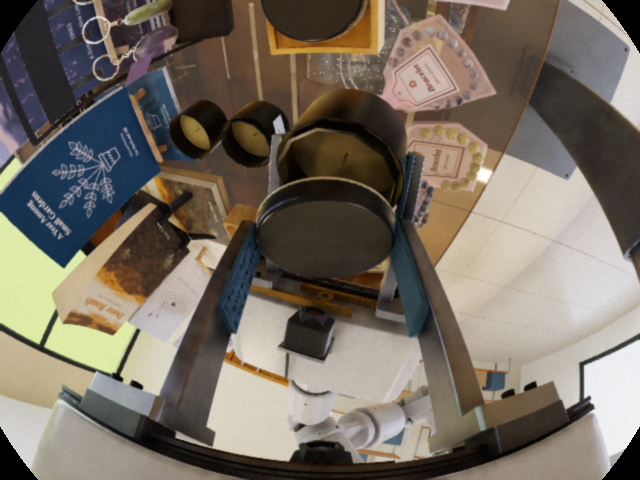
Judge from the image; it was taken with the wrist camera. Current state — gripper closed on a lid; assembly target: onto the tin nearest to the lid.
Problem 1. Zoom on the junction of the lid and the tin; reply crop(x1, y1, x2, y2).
crop(170, 80, 440, 350)
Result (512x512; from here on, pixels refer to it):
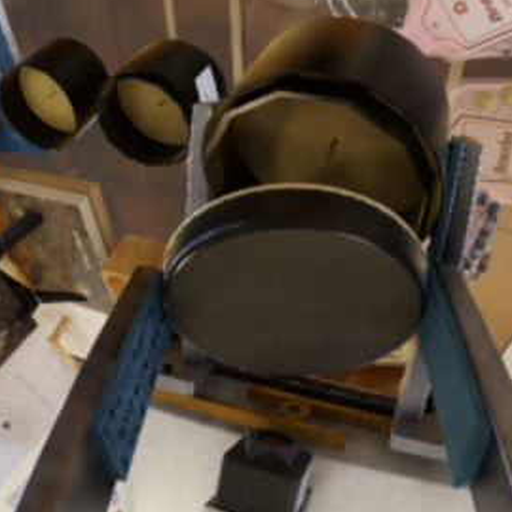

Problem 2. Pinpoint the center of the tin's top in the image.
(311, 197)

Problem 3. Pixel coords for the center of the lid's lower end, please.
(295, 283)

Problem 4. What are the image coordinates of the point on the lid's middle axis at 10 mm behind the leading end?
(294, 316)

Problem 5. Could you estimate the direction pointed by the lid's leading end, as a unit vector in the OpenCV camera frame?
[0.03, -0.81, 0.58]

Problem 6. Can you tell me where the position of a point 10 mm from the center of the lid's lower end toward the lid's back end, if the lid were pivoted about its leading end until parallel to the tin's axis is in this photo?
(284, 314)

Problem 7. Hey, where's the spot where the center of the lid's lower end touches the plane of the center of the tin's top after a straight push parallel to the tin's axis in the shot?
(309, 245)

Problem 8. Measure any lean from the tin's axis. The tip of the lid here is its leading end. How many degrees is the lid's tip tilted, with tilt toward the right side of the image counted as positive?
-14.9°

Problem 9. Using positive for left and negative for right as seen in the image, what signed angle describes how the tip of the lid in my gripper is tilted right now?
14.9°

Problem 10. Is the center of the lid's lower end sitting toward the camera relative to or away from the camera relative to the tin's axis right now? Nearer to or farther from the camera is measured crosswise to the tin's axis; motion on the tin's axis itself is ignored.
Away

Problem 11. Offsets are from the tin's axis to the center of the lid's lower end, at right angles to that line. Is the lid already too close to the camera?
No
